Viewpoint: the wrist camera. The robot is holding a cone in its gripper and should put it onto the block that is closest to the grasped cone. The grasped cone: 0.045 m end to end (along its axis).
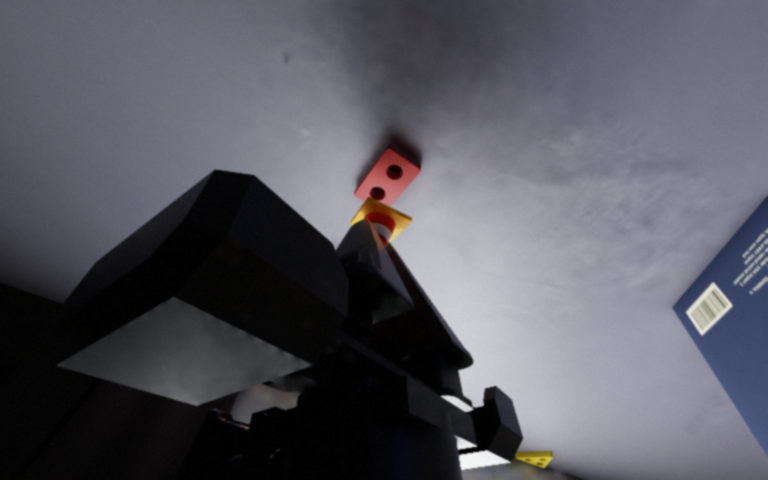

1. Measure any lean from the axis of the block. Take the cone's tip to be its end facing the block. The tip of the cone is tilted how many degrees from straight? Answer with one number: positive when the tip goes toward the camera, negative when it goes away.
+14°

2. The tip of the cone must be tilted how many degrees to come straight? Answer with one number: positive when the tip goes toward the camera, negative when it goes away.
-14°

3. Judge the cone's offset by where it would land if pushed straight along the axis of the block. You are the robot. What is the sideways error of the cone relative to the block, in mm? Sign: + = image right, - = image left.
+3.0 mm

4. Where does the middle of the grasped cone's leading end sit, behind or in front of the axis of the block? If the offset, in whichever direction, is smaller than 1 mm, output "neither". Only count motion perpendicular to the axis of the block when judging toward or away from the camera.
Behind

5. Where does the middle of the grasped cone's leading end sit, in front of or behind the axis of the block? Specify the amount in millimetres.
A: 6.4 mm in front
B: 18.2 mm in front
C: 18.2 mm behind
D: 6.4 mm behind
D

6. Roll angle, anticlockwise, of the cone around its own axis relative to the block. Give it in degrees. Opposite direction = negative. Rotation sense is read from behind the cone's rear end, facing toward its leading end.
4

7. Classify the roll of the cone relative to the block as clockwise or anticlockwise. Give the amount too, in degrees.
Anticlockwise, 4°

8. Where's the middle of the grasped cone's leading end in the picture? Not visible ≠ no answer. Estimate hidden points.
(380, 219)

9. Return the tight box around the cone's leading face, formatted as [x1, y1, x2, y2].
[350, 195, 413, 240]

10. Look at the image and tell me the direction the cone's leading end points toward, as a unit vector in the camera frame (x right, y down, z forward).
[0.21, -0.80, 0.57]

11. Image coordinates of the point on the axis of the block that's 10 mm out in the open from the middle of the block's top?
(383, 191)

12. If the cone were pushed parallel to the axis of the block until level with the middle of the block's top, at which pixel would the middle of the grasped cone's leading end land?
(388, 192)
